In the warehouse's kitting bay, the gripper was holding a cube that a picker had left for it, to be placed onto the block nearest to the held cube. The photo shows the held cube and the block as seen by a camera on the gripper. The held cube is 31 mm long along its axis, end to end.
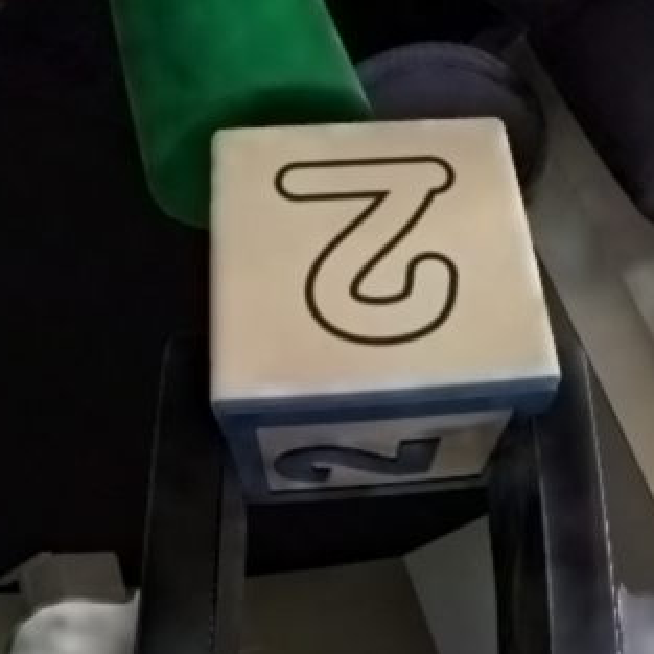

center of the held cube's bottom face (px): (354, 202)
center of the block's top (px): (266, 165)
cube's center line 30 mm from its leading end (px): (380, 447)
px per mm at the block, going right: 8.2
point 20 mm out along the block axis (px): (314, 306)
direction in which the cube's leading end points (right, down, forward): [-0.10, -0.82, 0.57]
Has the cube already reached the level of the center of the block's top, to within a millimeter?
no
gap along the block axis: 8.8 mm
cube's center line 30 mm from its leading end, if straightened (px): (448, 435)
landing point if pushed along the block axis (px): (332, 146)
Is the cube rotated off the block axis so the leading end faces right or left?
right
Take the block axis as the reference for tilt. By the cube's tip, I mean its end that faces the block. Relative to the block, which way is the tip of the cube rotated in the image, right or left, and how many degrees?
Right, 13 degrees
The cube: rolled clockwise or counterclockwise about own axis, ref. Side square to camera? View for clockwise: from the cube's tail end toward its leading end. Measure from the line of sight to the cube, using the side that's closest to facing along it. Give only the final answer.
clockwise
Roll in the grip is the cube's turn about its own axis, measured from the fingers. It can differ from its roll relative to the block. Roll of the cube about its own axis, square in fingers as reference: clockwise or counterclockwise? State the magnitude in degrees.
counterclockwise, 1°
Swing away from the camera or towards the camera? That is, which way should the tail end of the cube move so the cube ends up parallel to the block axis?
away
